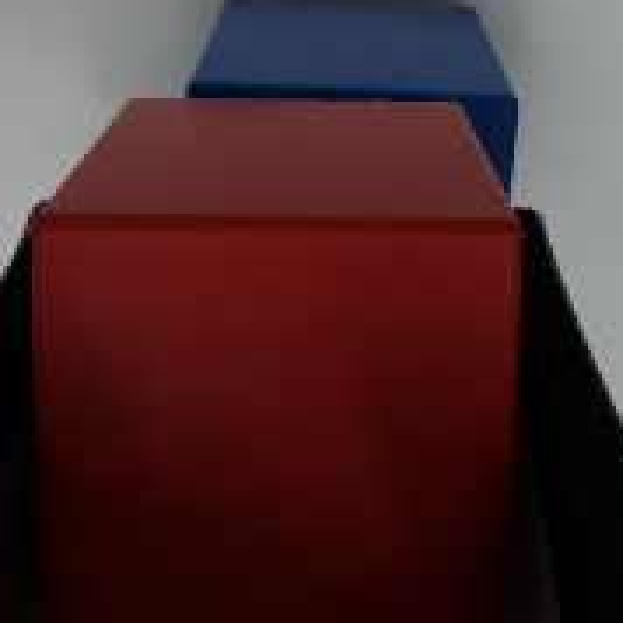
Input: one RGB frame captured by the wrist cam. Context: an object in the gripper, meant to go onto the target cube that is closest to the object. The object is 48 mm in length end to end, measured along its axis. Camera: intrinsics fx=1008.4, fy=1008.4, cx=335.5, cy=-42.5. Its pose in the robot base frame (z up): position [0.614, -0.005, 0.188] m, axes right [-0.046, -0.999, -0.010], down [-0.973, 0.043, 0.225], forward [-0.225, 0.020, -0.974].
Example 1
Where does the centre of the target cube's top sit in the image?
[345, 243]

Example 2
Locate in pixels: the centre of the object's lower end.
[292, 251]

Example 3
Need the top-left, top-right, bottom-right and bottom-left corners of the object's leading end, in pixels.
[126, 95], [461, 99], [452, 402], [129, 399]

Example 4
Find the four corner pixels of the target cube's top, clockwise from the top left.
[184, 82], [522, 98], [495, 393], [180, 379]

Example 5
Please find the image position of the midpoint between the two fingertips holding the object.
[288, 238]

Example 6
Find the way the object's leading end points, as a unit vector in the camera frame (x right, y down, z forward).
[-0.01, -0.11, 0.99]

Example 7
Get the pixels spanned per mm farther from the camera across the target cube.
6.1

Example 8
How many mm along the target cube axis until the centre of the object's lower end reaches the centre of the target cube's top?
3.5 mm

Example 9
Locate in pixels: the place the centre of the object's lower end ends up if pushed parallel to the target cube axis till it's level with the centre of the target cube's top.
[293, 239]

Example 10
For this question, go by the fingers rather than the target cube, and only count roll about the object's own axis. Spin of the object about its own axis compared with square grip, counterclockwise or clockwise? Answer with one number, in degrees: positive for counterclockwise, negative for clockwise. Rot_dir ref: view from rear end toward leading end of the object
1

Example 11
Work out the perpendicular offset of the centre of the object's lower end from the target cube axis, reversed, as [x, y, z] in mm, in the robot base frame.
[-1.0, -7.7, 0.0]

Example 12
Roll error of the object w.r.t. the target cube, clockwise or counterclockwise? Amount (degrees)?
2° counterclockwise

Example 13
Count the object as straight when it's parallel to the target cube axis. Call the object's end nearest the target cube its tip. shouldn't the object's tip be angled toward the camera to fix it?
yes

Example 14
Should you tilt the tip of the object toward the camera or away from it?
toward

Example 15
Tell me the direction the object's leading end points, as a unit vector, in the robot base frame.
[-0.12, 0.02, -0.99]

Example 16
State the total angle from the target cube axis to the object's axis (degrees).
7
